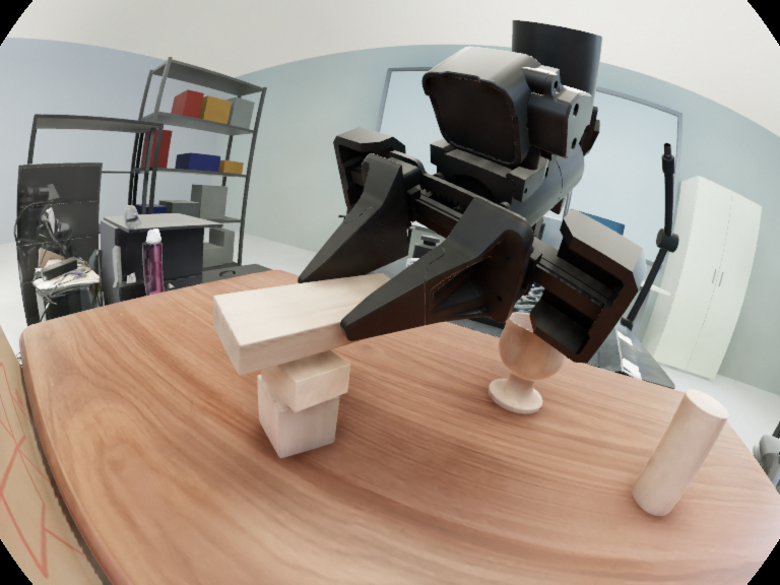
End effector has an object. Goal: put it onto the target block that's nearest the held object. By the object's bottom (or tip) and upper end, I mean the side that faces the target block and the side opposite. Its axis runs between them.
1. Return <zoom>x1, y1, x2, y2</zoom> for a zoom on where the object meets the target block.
<zoom>170, 170, 470, 470</zoom>
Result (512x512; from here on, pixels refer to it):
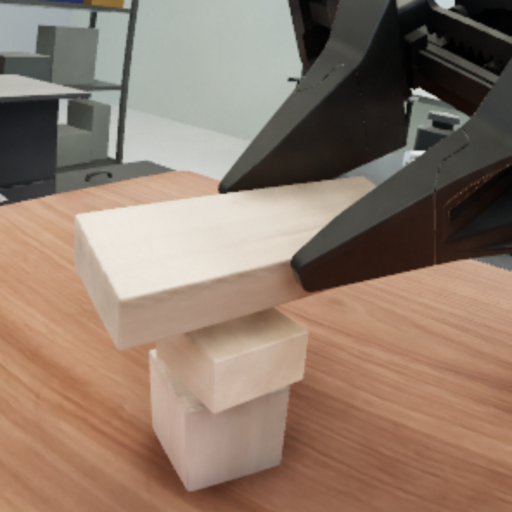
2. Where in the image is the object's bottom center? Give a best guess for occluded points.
[260, 267]
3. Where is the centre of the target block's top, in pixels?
[230, 317]
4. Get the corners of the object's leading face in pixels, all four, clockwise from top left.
[73, 265], [349, 213], [412, 265], [118, 353]
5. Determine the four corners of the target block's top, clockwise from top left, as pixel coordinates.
[152, 303], [244, 283], [311, 330], [213, 361]
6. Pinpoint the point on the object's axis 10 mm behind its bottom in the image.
[268, 235]
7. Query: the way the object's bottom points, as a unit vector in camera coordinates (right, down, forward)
[-0.31, 0.84, 0.45]
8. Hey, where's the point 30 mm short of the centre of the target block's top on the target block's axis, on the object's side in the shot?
[240, 203]
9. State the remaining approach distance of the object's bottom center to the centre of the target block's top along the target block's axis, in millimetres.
11 mm
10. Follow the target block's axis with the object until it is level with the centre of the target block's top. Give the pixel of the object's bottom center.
[256, 306]
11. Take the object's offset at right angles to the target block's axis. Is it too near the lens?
No
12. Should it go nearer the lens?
Yes
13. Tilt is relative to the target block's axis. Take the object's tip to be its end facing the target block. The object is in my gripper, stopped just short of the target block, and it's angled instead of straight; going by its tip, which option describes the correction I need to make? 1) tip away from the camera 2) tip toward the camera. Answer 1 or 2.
2
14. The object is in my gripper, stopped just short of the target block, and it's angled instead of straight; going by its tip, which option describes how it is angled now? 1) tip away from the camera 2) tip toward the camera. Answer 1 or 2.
1
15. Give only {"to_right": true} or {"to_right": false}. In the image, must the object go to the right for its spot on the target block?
{"to_right": false}
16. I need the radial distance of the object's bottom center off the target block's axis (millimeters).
10 mm
